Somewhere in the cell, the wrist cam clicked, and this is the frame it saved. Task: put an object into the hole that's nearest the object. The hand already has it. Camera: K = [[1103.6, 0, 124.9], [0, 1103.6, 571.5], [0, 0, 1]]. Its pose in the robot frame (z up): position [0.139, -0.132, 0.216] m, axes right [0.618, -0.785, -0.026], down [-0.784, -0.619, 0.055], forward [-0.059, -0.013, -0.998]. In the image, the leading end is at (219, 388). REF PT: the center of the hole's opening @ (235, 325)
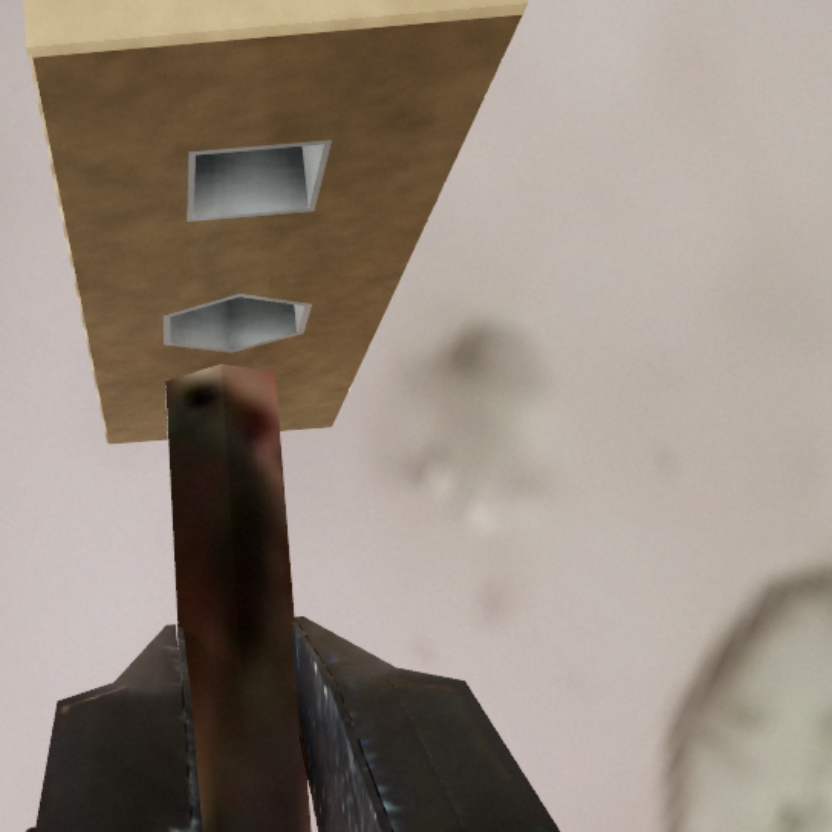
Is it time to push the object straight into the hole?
Not yet. Tilt the object's rear end 5 degrees further from the camera, pivoting on its leading end. Move the object 2.7 mm to the right. Then slide it straight in.

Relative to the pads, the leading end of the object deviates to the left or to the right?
Left

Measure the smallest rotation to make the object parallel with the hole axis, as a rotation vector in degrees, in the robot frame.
[3, -4, -1]

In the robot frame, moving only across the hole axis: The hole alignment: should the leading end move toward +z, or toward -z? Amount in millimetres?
+z, 0.4 mm

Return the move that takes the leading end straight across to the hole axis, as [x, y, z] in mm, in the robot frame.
[1.9, -1.9, 0.4]

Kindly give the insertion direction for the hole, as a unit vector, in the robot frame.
[0.72, 0.66, -0.23]
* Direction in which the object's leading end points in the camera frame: [-0.07, -0.96, 0.26]
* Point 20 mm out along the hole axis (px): (249, 478)
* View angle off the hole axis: 68 degrees
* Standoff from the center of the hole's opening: 8.0 mm
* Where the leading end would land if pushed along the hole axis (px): (213, 328)
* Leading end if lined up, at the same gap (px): (240, 385)
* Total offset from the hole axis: 2.7 mm
